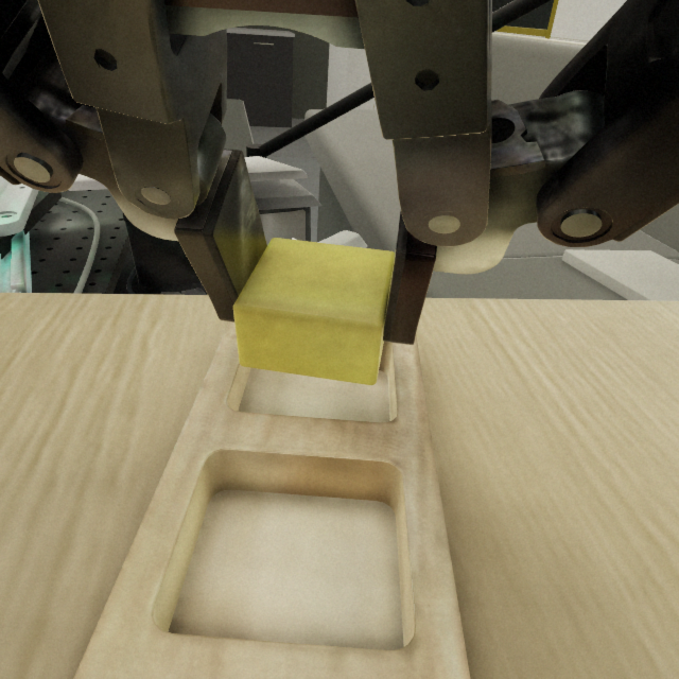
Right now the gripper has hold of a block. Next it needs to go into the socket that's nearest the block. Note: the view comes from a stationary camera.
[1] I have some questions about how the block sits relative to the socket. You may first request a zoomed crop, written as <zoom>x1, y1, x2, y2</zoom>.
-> <zoom>210, 250, 530, 570</zoom>
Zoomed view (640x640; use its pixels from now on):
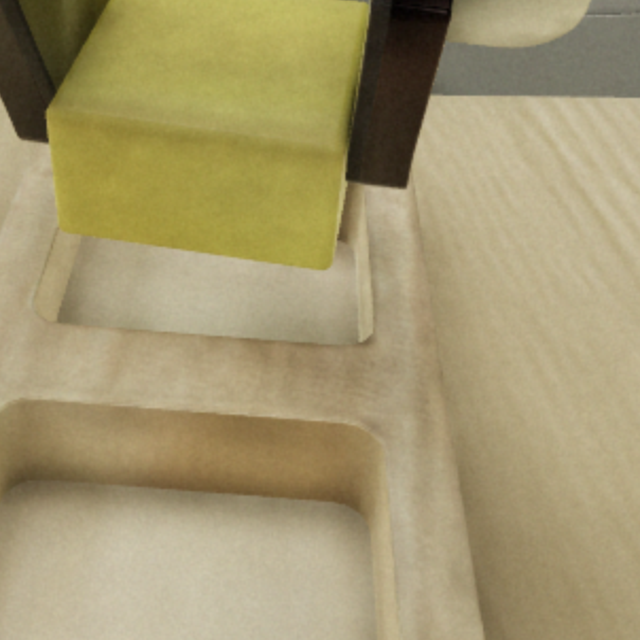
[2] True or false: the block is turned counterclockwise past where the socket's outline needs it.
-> False
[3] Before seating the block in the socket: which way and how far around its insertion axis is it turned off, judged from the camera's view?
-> clockwise 7°
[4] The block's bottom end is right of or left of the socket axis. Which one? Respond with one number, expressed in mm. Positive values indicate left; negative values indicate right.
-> -0.4
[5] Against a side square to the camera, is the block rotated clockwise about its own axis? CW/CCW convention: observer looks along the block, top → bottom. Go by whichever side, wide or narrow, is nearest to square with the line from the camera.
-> Yes
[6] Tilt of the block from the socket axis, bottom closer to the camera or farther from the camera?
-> Farther
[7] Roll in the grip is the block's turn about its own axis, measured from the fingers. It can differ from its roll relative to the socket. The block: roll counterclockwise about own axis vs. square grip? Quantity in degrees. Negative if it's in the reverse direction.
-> -1
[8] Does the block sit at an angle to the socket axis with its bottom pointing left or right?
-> Right
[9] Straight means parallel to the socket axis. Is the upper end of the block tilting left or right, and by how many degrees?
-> Left, 2 degrees
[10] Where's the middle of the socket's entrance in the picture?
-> (212, 236)
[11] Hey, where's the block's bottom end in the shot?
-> (219, 171)
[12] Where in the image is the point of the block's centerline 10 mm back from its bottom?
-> (220, 104)
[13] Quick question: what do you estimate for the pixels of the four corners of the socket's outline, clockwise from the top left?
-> (85, 149), (364, 171), (376, 348), (20, 319)
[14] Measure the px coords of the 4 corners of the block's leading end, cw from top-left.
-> (128, 85), (359, 115), (330, 276), (56, 236)
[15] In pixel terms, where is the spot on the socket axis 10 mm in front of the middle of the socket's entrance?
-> (216, 169)
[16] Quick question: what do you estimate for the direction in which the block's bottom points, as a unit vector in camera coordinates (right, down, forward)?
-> [-0.03, 0.77, 0.63]
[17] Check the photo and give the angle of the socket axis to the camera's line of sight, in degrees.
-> 56
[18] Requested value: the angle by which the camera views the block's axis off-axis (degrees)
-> 51
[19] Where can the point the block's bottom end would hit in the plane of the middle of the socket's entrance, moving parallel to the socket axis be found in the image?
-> (215, 239)
